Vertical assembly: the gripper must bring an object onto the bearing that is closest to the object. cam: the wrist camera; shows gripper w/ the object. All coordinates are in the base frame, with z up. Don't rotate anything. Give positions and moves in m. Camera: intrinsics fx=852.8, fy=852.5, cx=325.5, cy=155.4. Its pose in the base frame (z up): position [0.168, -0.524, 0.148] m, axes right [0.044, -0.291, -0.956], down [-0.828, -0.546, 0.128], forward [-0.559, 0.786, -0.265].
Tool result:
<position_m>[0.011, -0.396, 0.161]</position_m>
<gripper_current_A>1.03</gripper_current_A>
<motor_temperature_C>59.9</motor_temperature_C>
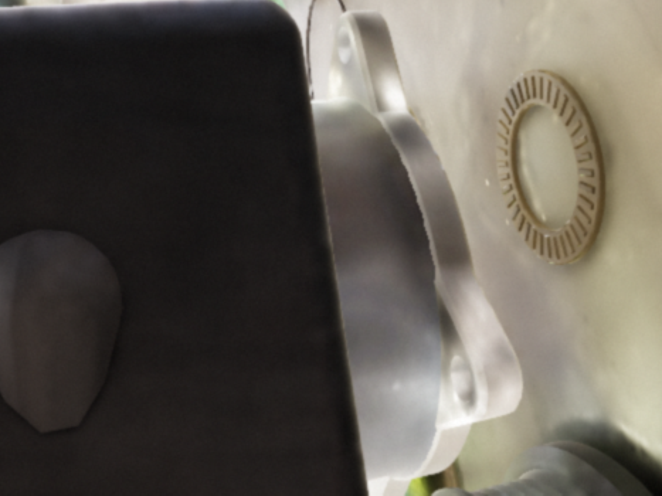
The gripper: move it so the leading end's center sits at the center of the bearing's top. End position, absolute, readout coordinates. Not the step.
[0.033, -0.383, 0.103]
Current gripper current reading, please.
1.03 A
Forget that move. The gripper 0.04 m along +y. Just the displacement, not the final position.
[0.000, 0.040, 0.000]
